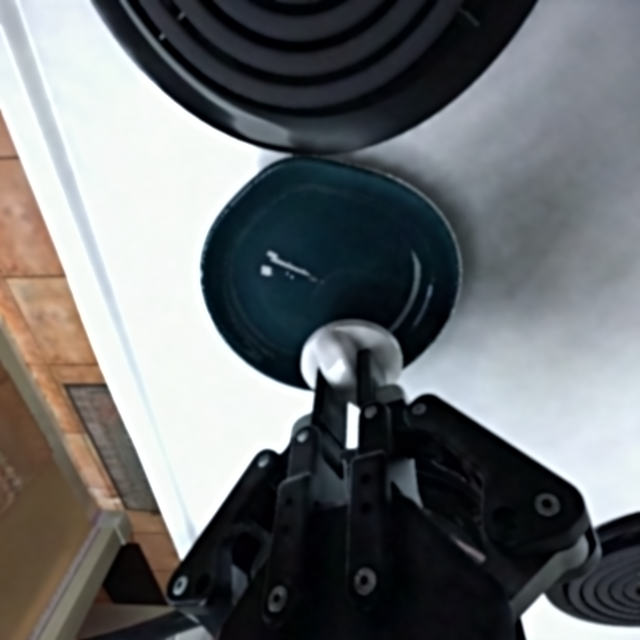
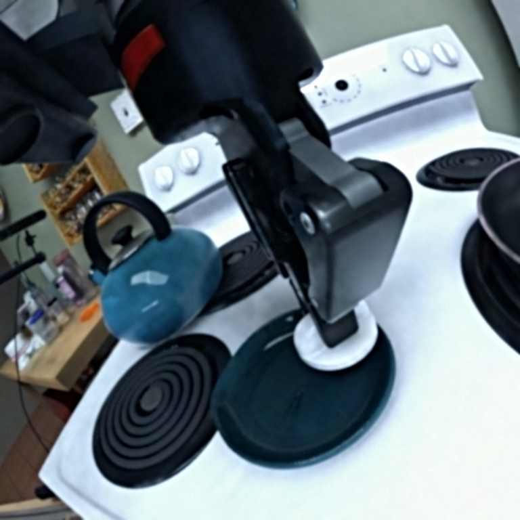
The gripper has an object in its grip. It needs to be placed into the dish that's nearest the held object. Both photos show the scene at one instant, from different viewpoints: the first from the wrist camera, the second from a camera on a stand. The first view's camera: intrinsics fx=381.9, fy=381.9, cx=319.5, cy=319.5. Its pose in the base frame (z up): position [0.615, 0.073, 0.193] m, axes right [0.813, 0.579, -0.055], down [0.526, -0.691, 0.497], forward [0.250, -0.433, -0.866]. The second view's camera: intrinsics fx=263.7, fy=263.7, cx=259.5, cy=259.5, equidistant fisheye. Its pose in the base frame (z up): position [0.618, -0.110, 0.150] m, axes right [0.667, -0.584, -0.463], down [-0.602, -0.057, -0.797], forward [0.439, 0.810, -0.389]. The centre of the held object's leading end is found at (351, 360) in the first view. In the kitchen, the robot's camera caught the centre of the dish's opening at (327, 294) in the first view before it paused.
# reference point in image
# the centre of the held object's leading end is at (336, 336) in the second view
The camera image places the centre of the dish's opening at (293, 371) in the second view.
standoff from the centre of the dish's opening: 11 mm
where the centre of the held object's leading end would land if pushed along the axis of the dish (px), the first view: (351, 348)
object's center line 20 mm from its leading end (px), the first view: (352, 387)

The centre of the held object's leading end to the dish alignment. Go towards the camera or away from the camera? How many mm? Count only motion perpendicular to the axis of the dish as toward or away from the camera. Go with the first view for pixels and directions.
towards, 32 mm

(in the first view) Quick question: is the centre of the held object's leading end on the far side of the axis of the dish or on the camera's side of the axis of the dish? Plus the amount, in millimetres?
far side, 32 mm

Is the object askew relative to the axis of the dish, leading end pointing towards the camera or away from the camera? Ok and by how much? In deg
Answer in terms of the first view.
towards, 4 degrees

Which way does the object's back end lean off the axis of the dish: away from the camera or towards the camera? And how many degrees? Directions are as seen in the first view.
away, 4 degrees
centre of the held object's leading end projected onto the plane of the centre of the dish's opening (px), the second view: (341, 346)
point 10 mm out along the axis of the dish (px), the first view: (326, 303)
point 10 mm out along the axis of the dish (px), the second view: (286, 362)

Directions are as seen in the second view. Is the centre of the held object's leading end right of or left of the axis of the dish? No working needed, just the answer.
right

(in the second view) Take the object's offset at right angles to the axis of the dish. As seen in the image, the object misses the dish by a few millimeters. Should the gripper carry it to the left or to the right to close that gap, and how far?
To the left, 35 mm
